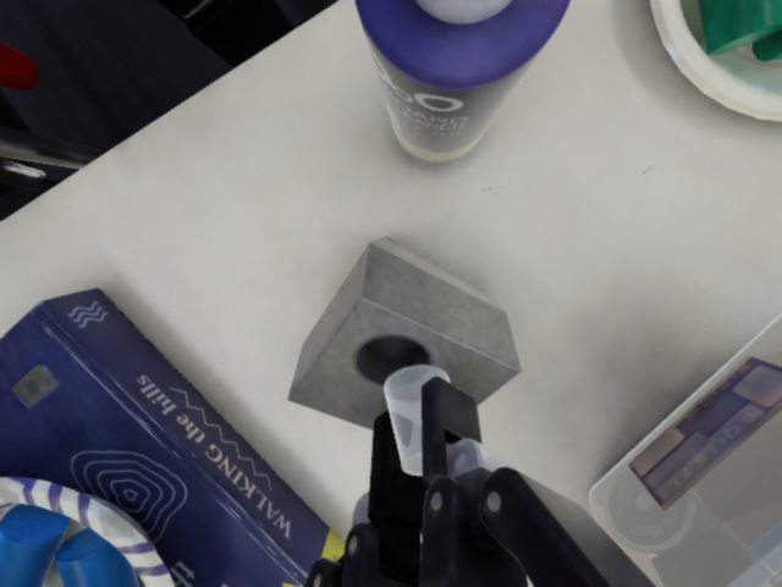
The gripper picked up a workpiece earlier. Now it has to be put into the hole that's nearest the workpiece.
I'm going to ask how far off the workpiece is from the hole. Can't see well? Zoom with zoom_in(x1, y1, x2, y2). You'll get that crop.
zoom_in(320, 250, 510, 440)
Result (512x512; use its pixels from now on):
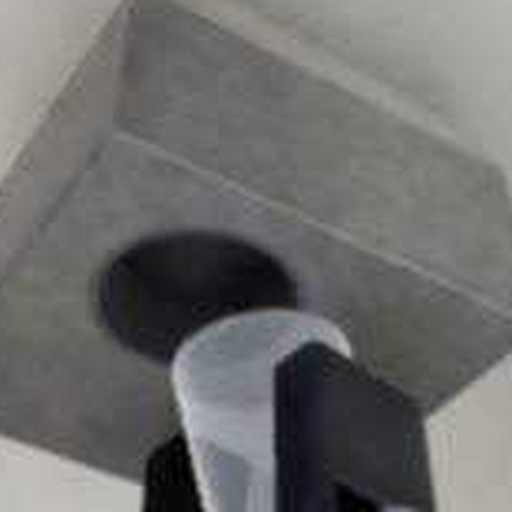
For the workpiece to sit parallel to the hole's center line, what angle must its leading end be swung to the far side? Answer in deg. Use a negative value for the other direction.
5
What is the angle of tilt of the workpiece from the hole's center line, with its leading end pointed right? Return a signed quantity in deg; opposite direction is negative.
-7
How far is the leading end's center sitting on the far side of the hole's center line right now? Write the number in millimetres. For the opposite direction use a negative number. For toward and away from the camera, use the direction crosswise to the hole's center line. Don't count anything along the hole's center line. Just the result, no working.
8.5
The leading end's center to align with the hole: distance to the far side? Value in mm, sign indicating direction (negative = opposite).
-8.5
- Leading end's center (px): (261, 361)
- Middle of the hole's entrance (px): (197, 303)
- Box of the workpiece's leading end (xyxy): [171, 308, 349, 408]
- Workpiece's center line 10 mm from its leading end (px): (270, 423)
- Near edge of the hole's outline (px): (196, 233)
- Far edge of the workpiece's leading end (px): (257, 408)
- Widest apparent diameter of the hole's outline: 201 px
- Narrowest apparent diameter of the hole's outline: 132 px
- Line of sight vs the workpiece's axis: 58°
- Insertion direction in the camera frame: [0.04, -0.64, 0.77]
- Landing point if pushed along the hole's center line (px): (260, 343)
